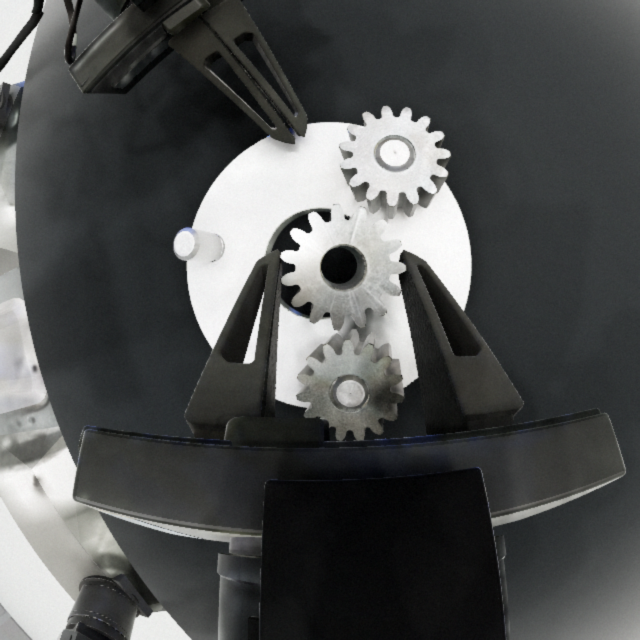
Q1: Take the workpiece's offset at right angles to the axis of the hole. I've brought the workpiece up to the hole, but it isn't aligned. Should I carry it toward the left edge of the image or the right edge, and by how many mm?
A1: The left edge, 11.3 mm
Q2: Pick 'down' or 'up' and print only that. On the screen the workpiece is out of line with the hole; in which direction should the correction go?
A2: up
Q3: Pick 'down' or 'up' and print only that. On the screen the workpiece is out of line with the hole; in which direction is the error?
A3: down
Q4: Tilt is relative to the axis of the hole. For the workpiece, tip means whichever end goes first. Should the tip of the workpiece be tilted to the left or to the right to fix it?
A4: The tip should be tilted to the right.
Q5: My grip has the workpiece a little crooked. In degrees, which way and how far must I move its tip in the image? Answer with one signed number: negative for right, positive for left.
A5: -11°
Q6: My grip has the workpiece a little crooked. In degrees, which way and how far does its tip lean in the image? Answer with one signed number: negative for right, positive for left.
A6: 11°
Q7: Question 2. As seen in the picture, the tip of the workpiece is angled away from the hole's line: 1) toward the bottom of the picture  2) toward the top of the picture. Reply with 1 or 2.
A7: 2
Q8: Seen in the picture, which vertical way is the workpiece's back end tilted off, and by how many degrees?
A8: Down, 4°
